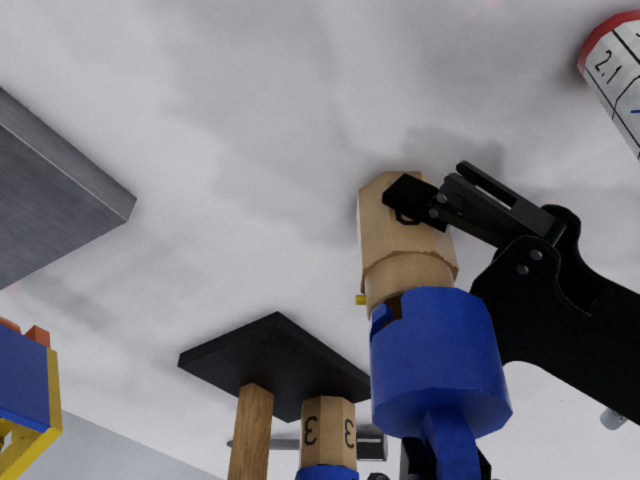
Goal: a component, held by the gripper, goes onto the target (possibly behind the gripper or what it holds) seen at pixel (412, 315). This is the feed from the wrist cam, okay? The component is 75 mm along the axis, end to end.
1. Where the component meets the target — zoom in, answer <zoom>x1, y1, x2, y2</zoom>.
<zoom>250, 150, 580, 480</zoom>
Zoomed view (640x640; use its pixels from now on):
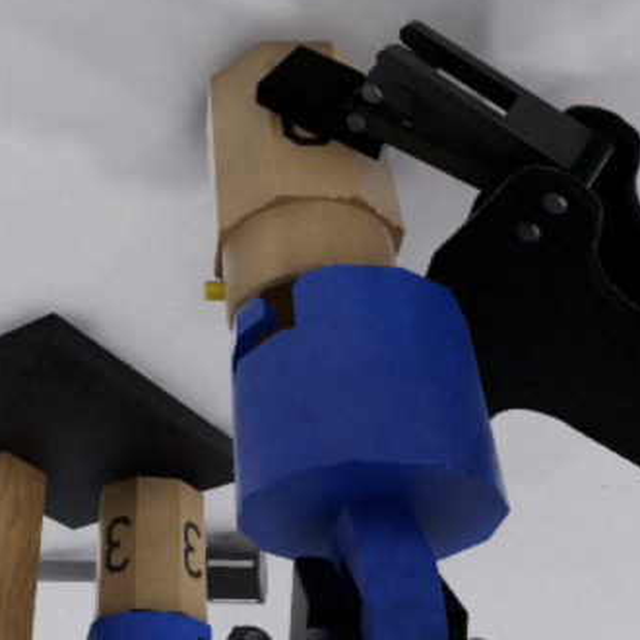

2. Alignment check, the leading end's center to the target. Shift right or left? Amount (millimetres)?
left, 6.0 mm

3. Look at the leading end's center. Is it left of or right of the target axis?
right

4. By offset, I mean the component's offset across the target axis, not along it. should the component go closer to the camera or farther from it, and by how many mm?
farther from the camera, 1.9 mm

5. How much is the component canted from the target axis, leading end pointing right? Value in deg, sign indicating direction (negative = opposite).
0.9

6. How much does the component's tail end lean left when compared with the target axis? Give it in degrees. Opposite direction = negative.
0.9

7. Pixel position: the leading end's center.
(345, 332)

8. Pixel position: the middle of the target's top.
(315, 321)

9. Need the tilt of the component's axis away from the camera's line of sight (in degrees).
57.2°

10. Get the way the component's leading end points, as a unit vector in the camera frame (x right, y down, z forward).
[0.04, -0.74, 0.68]

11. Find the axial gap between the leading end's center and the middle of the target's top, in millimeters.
4.6 mm

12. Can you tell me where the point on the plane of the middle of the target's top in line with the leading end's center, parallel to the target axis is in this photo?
(342, 314)
